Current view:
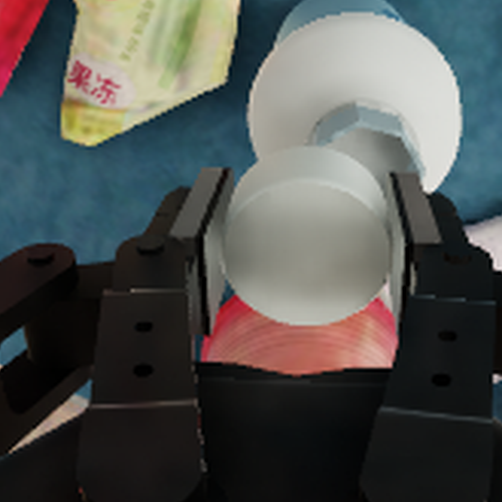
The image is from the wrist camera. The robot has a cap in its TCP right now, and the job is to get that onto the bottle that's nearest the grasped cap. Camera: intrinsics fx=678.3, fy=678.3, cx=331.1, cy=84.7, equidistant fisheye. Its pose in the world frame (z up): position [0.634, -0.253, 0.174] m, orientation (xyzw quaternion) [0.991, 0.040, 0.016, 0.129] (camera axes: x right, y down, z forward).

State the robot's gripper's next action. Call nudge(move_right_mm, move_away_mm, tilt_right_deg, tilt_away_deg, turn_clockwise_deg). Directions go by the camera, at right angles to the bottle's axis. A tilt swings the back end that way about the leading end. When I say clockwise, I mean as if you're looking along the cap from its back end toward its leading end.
nudge(14.4, -1.2, 0, -1, 0)
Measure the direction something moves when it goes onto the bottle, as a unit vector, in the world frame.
[0.00, 0.00, -1.00]
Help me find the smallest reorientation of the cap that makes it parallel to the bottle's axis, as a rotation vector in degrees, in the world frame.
[-1, 0, 0]
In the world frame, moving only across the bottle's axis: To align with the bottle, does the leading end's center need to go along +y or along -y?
+y
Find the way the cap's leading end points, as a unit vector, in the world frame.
[0.00, 0.02, -1.00]
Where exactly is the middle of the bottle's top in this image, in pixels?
(365, 178)
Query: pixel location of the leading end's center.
(308, 220)
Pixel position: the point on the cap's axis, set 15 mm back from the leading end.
(307, 253)
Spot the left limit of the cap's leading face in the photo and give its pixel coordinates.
(229, 224)
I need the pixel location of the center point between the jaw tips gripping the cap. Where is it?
(309, 219)
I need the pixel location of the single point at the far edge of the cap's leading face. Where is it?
(314, 286)
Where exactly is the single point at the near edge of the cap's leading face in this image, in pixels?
(301, 146)
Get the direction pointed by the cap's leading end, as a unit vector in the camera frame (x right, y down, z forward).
[-0.02, -0.28, 0.96]
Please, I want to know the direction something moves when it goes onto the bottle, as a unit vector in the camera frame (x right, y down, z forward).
[-0.02, -0.26, 0.97]
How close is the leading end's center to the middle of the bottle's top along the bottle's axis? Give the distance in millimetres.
19.0 mm
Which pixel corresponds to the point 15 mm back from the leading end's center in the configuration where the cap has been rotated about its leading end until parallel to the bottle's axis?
(307, 252)
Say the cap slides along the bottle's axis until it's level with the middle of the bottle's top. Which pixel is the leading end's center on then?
(308, 187)
